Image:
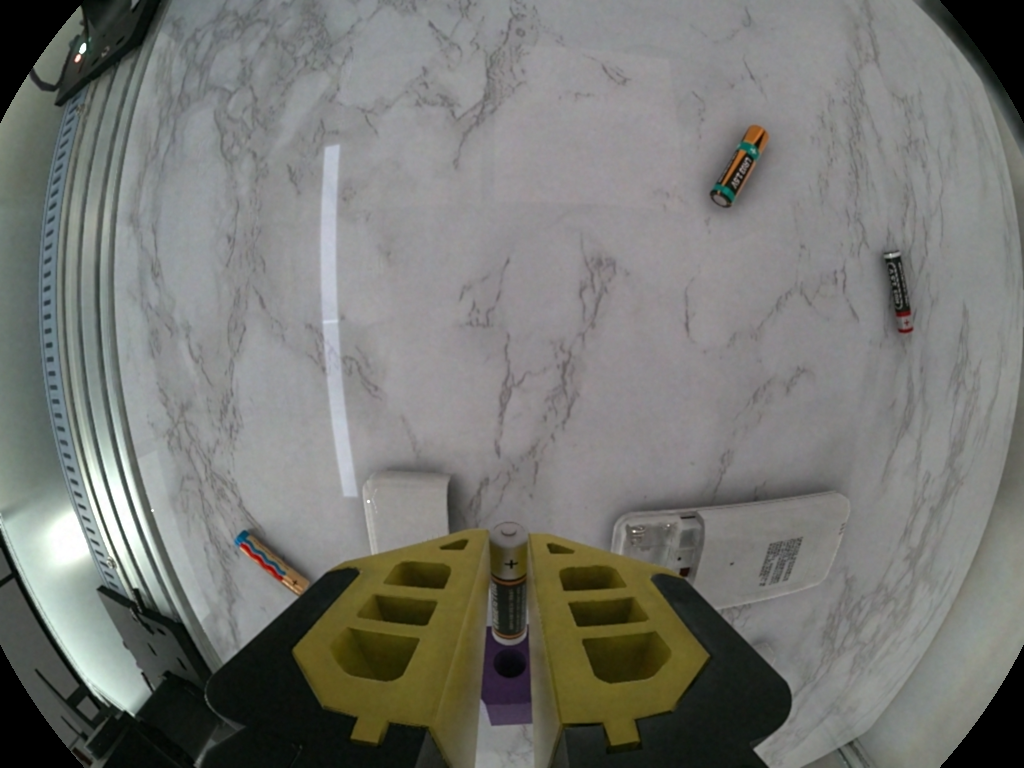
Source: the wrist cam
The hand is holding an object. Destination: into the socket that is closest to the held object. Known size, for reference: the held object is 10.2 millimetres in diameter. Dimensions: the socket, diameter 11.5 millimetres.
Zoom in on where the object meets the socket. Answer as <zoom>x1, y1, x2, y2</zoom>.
<zoom>420, 520, 620, 720</zoom>
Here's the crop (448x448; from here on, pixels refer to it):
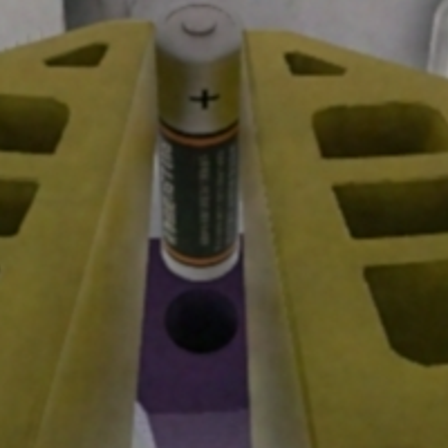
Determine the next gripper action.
Swing the object's tail end 10.8° towards the camera, pivoting on its leading end. Move the object 3.4 mm towards the camera. Then guide it straight in.
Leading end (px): x=200, y=252
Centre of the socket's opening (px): x=201, y=320
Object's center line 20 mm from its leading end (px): x=199, y=165
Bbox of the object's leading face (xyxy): [162, 223, 238, 282]
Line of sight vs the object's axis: 33.2°
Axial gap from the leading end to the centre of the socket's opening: 21.1 mm
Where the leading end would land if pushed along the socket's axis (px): x=200, y=300
